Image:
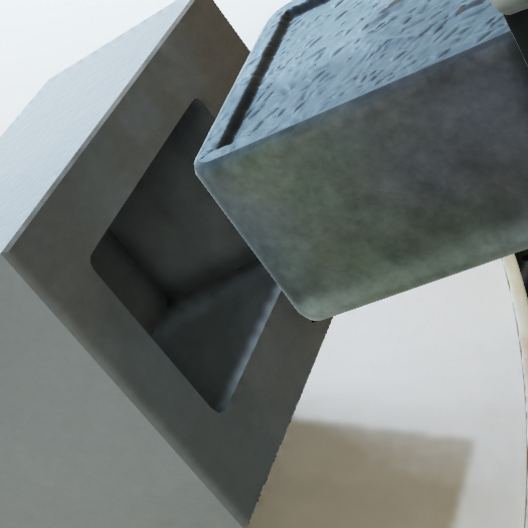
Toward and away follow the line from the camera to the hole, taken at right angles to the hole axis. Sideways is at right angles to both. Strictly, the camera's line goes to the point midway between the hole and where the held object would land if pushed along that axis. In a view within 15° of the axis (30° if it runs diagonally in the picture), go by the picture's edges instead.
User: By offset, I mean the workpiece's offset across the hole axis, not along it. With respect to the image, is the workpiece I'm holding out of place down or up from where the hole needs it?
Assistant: up
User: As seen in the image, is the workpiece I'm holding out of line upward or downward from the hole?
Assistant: upward
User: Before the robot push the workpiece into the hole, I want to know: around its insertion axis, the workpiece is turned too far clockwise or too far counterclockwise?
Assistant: Too far counterclockwise
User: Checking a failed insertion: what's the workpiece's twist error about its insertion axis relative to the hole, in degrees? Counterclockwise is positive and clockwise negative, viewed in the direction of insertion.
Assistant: 3°
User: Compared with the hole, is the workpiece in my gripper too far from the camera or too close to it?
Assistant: It's too close to the camera.
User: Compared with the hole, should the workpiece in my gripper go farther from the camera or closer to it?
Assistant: It should go farther from the camera.
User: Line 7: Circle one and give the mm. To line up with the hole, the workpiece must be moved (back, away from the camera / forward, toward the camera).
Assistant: Back, away from the camera, 1.1 mm
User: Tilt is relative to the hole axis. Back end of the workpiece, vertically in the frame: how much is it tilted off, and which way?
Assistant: 4°, down
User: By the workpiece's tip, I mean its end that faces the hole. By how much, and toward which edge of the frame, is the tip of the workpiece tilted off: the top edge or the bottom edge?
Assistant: 4° toward the top edge
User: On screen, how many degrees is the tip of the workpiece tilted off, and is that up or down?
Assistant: 4°, up
